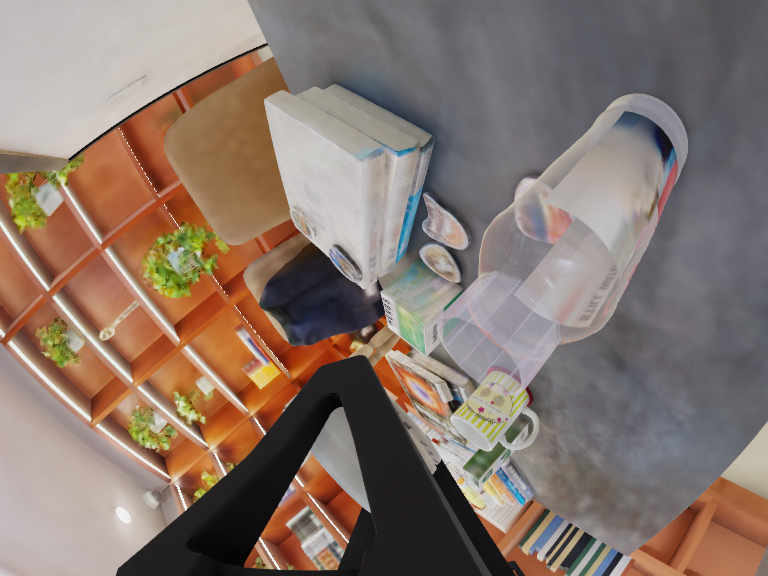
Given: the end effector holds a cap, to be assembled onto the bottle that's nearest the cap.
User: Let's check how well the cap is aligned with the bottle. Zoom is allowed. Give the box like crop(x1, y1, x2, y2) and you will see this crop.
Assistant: crop(250, 140, 590, 480)
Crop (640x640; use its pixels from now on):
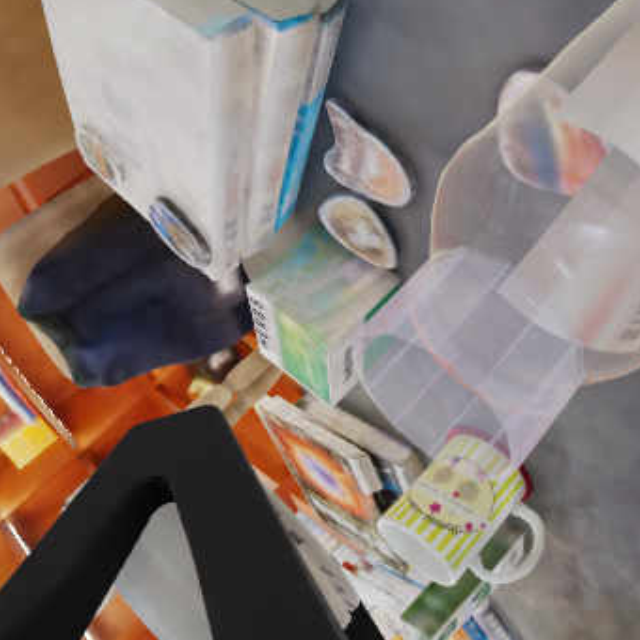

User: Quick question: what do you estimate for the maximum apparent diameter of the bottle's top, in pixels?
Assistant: 209 px

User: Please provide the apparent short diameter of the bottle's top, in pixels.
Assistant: 87 px

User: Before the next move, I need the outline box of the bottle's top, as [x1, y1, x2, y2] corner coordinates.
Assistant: [350, 328, 517, 481]

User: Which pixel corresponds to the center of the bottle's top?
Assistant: (430, 408)

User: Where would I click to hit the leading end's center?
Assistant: (275, 519)

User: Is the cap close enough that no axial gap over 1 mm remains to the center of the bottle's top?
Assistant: No

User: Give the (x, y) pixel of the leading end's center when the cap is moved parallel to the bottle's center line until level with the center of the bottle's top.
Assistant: (401, 389)

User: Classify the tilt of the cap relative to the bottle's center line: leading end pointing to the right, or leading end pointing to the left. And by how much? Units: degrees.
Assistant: Right, 2.7°

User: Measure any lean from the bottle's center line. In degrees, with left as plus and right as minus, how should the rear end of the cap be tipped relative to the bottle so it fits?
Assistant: -2.7°

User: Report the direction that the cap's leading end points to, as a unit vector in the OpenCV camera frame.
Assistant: [0.74, -0.59, 0.32]

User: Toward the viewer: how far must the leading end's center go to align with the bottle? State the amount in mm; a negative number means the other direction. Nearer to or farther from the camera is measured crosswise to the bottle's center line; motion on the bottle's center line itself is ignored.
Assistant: 2.3

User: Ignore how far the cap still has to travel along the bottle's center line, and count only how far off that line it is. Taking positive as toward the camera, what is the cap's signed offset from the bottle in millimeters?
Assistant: -2.3 mm

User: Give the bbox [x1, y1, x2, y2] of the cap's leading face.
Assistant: [195, 428, 361, 605]

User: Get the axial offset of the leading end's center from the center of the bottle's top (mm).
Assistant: 31.1 mm
